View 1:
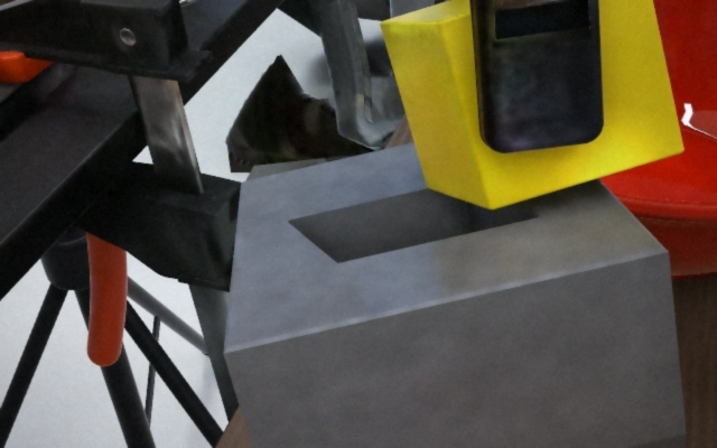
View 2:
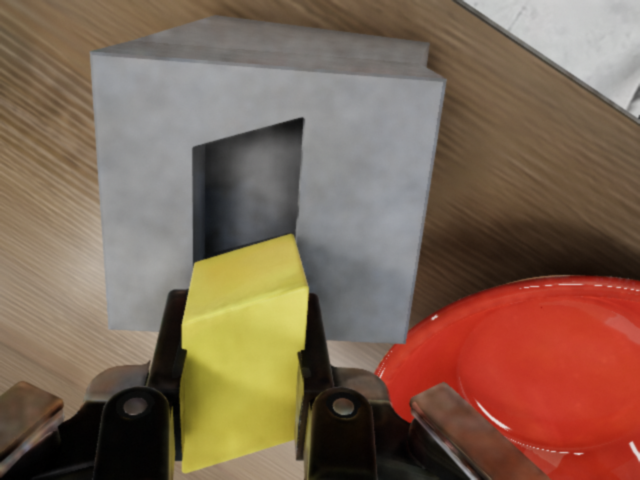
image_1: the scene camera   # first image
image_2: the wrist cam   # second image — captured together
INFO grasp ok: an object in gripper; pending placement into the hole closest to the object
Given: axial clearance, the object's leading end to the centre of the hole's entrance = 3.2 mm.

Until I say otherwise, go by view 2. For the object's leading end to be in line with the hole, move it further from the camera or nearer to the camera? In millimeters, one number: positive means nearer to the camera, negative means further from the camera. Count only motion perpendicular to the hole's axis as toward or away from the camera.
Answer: 30.4
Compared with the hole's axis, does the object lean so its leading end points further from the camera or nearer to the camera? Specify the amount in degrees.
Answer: further, 5°
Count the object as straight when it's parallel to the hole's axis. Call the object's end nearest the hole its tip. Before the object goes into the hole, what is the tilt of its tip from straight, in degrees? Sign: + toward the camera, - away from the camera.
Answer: -5°
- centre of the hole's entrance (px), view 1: [405, 218]
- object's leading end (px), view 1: [547, 171]
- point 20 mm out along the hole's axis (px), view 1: [386, 128]
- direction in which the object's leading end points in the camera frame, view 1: [0.28, 0.91, 0.31]
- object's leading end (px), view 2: [242, 312]
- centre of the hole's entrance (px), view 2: [246, 206]
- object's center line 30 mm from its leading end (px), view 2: [240, 367]
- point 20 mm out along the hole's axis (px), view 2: [239, 234]
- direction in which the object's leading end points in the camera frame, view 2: [-0.11, -0.32, 0.94]
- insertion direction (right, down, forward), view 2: [-0.03, -0.38, 0.92]
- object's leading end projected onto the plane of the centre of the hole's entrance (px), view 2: [243, 307]
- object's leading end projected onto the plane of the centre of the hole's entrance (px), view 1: [549, 185]
